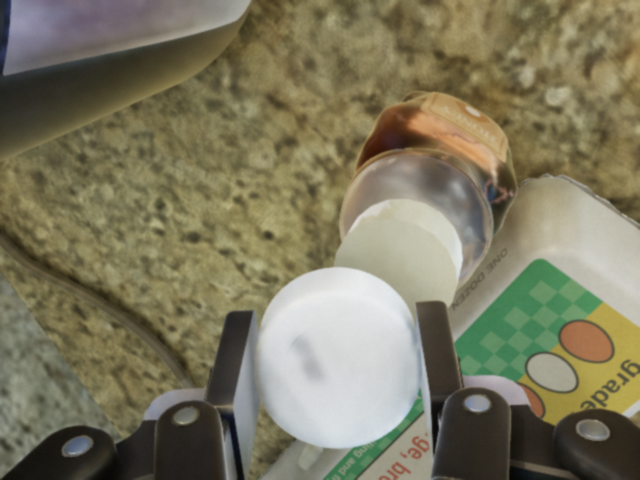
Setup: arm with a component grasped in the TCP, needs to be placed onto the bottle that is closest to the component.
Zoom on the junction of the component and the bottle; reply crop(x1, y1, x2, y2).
crop(240, 140, 580, 480)
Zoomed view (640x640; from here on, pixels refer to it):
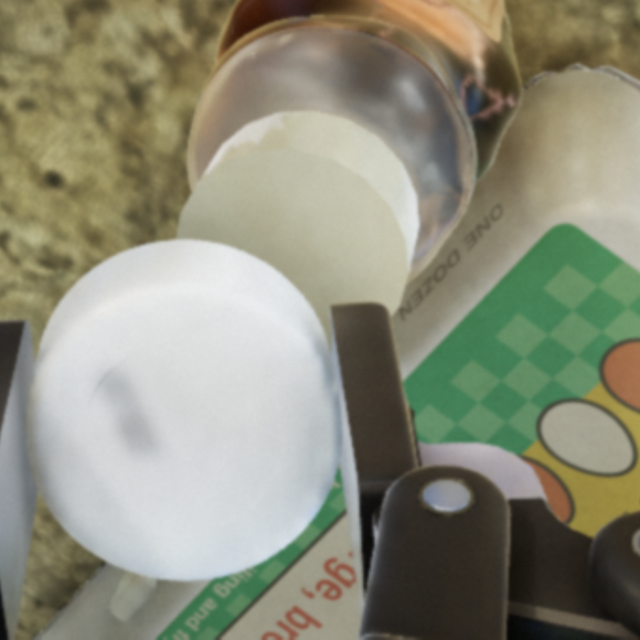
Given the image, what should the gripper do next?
Swing the component's back end 9° left and 17° away from the camera, pivoting on its leading end. Move the component 6 mm right and 11 mm toward the camera. Then slide it straight on.
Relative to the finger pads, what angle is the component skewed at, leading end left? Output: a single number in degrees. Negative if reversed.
1
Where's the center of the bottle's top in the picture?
(289, 258)
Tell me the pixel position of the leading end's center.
(184, 383)
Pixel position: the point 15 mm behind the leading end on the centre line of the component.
(182, 426)
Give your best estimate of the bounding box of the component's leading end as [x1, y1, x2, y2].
[35, 239, 332, 520]
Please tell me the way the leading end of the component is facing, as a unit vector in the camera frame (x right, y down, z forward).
[0.04, -0.20, 0.98]
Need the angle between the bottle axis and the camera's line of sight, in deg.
29°
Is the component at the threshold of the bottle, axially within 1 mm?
no
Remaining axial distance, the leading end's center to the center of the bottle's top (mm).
25 mm
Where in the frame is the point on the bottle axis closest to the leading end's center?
(255, 340)
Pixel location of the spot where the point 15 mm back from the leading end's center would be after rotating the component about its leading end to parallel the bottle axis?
(153, 446)
